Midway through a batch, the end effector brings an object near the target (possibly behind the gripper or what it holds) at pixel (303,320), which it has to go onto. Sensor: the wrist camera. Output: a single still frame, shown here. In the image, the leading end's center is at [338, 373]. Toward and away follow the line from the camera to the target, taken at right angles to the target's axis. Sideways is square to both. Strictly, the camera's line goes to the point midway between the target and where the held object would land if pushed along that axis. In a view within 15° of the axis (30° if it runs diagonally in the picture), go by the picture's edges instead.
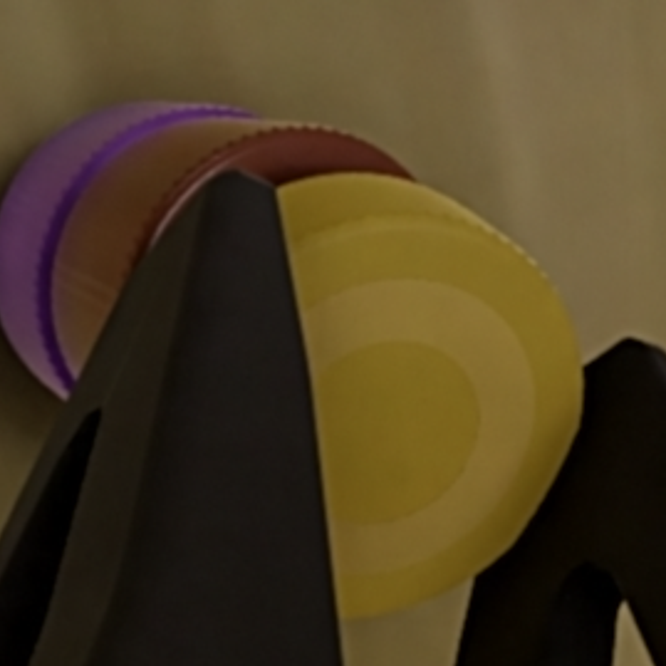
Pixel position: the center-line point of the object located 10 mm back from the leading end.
[383, 433]

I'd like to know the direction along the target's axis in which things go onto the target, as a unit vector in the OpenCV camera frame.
[-0.46, -0.08, 0.89]

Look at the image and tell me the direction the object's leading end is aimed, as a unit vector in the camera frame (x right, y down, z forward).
[-0.24, -0.24, 0.94]

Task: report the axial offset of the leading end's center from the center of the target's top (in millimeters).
6 mm

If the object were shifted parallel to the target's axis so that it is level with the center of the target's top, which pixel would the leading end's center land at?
[301, 357]

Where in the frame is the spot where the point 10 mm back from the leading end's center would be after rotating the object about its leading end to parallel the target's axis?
[416, 406]

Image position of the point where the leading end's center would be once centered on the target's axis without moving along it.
[341, 334]

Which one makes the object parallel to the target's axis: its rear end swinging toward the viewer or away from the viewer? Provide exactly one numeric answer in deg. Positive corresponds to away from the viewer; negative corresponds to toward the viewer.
8.0

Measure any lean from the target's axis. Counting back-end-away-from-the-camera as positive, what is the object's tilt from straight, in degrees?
-8.0 degrees

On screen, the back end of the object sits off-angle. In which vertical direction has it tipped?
Down
